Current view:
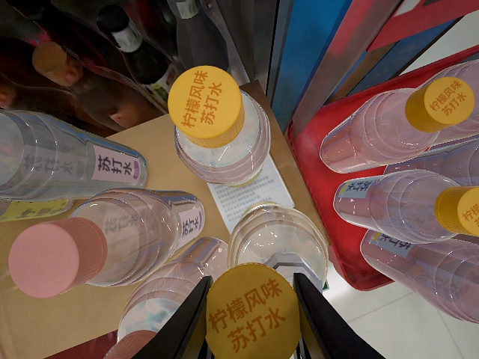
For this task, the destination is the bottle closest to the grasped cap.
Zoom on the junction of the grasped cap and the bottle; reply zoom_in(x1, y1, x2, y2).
zoom_in(150, 99, 410, 359)
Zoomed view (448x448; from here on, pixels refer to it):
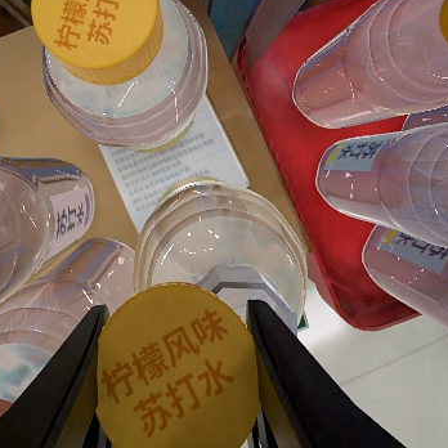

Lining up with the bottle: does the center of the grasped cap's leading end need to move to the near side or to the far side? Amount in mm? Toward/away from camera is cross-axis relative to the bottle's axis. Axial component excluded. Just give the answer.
0.3 mm to the near side

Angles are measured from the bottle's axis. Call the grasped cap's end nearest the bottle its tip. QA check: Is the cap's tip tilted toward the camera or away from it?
The tip is tilted 16° away from the camera.
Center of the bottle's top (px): [242, 337]
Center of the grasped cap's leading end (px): [176, 359]
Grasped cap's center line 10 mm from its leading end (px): [175, 367]
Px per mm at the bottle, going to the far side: 4.6
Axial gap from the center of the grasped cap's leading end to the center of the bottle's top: 5.3 mm
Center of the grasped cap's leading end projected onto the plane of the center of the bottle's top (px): [176, 348]
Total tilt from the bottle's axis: 16 deg
